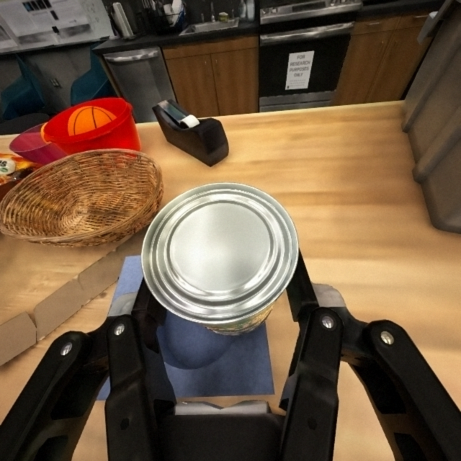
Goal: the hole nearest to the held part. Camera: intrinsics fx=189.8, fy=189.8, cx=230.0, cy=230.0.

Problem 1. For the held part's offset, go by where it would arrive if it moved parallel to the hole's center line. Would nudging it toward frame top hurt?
Yes

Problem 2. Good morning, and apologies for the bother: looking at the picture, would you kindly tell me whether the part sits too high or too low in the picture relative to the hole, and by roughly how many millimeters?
Too high, by 15.7 mm

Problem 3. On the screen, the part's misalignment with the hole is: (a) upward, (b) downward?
(a) upward

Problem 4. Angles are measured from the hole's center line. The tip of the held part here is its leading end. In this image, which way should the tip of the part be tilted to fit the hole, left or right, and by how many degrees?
Right, 2.3 degrees

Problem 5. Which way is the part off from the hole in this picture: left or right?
right

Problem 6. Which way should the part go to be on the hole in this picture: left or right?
left

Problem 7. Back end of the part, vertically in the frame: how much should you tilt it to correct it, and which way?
3.5°, up

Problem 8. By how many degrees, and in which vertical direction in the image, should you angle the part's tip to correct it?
3.5° down

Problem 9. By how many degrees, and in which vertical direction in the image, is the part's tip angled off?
3.5° up
